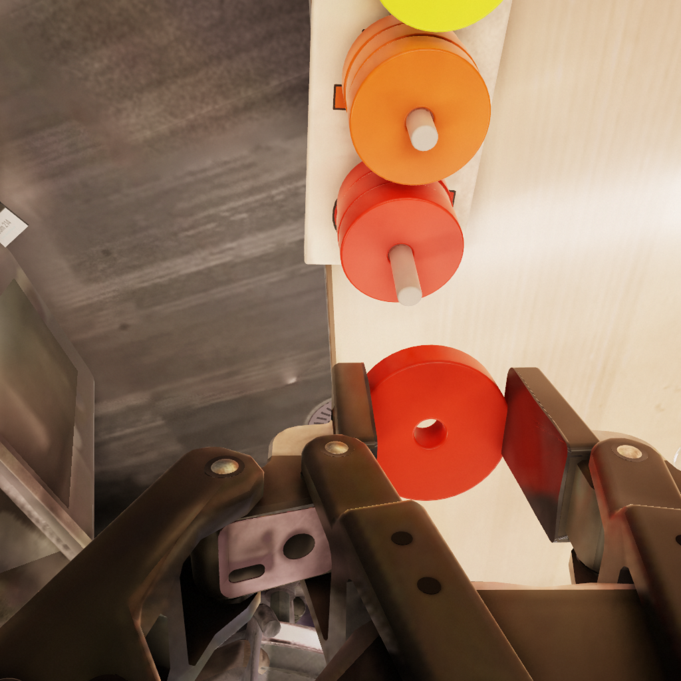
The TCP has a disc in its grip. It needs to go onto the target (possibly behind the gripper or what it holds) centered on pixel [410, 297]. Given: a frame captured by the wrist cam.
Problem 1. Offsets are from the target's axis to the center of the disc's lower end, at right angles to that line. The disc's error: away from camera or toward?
Away from the camera.

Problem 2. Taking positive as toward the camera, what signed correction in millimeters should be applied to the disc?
+9.0 mm

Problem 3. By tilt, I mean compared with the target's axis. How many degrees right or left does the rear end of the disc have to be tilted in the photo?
4° left.

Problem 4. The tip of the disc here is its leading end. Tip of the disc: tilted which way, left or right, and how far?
4° to the left

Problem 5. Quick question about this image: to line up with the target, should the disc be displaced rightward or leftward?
It should be displaced rightward.

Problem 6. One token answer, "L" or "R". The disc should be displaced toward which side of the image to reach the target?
R

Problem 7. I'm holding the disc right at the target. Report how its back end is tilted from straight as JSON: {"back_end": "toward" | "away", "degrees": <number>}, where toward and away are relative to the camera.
{"back_end": "toward", "degrees": 18}

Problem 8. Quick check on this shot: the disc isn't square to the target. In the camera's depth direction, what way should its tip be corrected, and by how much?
Toward the camera, 18°

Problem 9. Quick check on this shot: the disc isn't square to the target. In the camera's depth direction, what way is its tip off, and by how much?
Away from the camera, 18°
